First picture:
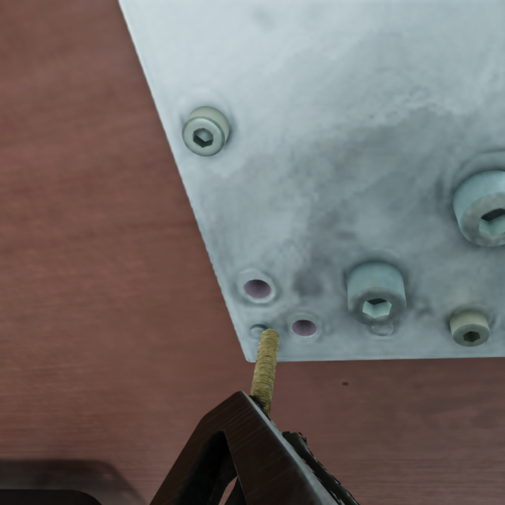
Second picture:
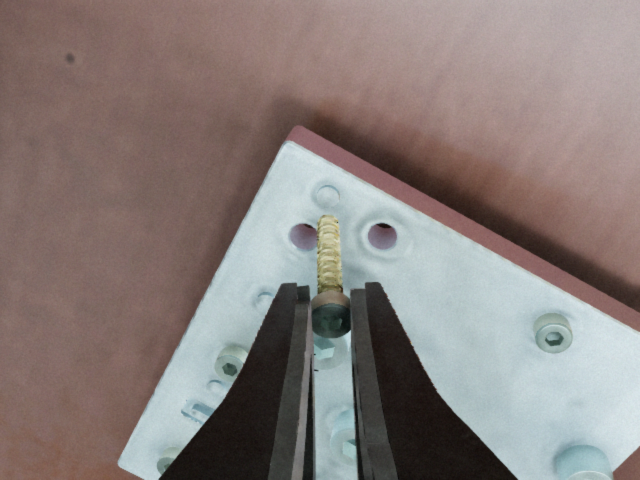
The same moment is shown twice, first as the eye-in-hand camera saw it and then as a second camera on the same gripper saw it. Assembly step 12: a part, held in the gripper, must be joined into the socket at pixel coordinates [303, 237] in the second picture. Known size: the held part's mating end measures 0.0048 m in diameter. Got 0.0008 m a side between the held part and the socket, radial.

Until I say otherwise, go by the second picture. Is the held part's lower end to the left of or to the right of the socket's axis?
Right

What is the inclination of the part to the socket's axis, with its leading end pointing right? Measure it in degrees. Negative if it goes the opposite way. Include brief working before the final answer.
Leading end at (327, 221)
30 mm back along its center line: (331, 307)
If it were straight, that would be at (304, 288)
The difference has a component of 32.4 px right
At about 5.51 px/mm, that's 32.4 / 5.51 = 5.9 mm
Its back end leans asin(5.9 / 30) = 11° that way, so its leading end points left
=> -11

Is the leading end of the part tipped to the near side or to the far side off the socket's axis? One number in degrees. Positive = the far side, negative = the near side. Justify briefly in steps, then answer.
Leading end at (327, 221)
30 mm back along its center line: (331, 307)
If it were straight, that would be at (304, 288)
The difference has a component of 10.1 px to the far side
At about 4.71 px/mm, that's 10.1 / 4.71 = 2.1 mm
Its back end leans asin(2.1 / 30) = 4° that way, so its leading end points to the near side
=> -4

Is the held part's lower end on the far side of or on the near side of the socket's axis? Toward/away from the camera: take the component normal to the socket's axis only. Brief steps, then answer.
The second picture: leading end at (327, 221), socket at (303, 237)
The first picture: leading end at (270, 334), socket at (304, 329)
Let g be the gap along the axis, d the offset away from the second picture's camera, and s the offset to the right in the second picture
s ≈ 3.7 mm
In the second picture it looks -5.3 mm out along the axis: 0.46 g + 0.89 d - 0.02 s = -5.3
In the first picture it looks 2.0 mm out along the axis: 0.76 g - 0.21 d - 0.61 s = 2.0
Solving: g = 3.5 mm, d = -7.7 mm
=> Near side

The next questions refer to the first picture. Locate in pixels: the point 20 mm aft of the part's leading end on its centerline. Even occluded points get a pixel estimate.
(261, 390)

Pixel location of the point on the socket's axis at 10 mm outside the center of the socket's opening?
(302, 360)

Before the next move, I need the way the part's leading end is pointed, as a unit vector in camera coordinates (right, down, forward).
[0.13, -0.48, 0.87]

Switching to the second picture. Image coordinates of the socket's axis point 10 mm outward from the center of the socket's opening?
(295, 257)

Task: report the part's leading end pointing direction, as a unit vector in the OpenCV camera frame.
[-0.01, -0.55, 0.84]

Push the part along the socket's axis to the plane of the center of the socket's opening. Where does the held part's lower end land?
(330, 214)

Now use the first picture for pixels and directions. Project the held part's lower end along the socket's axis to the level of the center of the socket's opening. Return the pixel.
(271, 323)
